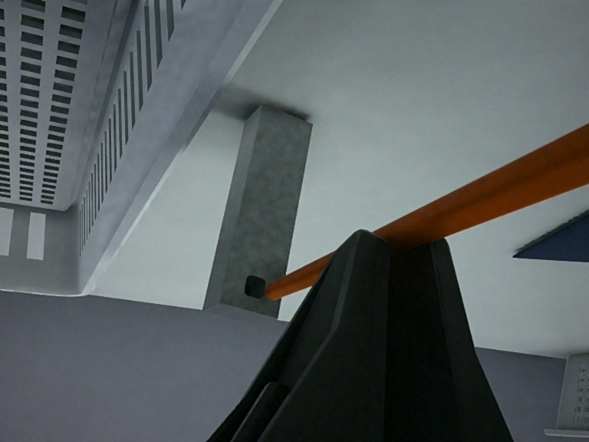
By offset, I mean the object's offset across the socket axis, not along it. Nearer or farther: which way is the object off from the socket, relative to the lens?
Farther
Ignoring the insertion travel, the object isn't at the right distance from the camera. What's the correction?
Bring it closer to the camera.
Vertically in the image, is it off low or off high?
Low
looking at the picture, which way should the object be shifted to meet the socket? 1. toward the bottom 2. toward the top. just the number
2
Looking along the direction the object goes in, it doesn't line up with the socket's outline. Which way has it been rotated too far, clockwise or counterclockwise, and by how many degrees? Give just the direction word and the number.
clockwise 14
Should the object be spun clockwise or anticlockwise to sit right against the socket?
anticlockwise
